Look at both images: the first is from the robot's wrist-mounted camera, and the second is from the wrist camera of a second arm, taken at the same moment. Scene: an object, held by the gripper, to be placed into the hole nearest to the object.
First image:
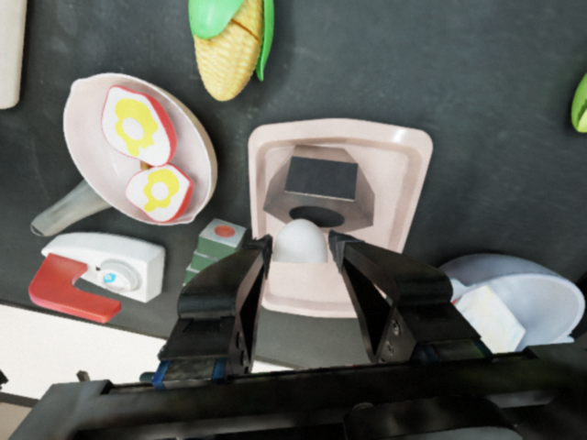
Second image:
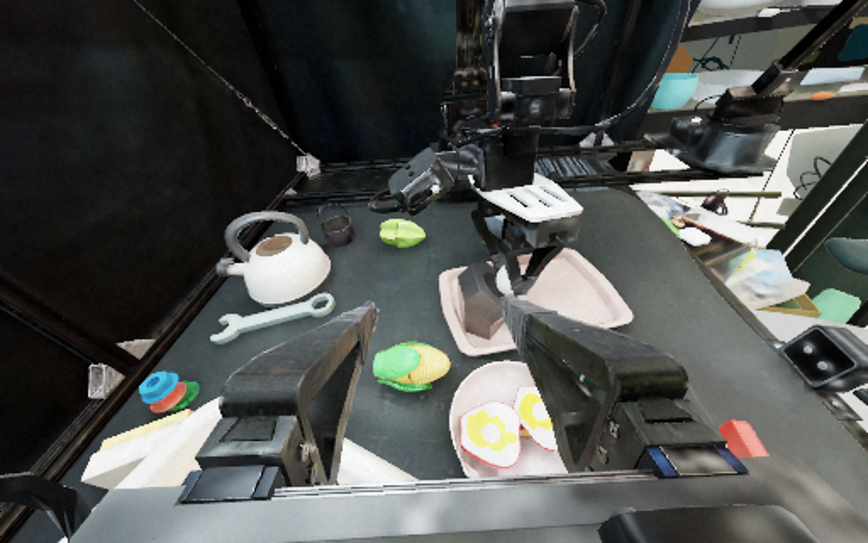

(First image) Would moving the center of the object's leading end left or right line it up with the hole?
Right

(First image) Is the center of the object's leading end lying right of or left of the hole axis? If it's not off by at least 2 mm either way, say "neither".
Left

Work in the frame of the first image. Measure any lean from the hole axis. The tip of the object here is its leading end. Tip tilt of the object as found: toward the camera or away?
As found, the tip is tilted 9° toward the camera.

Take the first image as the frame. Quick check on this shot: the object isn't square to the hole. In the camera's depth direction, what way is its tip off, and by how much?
Toward the camera, 9°

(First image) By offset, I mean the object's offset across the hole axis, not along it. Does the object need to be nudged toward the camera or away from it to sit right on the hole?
Away from it

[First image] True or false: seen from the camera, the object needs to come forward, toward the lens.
False

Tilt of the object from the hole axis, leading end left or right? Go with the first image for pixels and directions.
Left

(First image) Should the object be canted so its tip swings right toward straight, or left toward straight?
Right
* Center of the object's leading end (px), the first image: (301, 219)
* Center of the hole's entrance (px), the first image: (316, 217)
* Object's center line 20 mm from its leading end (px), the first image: (300, 247)
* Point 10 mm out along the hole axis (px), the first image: (314, 230)
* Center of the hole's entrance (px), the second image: (496, 286)
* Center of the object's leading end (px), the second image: (499, 289)
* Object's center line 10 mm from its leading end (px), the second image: (506, 284)
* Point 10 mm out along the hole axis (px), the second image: (502, 281)
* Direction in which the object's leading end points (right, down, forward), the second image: [-0.71, 0.62, 0.33]
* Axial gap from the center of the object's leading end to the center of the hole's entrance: 4.1 mm
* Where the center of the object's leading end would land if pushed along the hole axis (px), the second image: (496, 291)
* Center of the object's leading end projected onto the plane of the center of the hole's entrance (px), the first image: (302, 213)
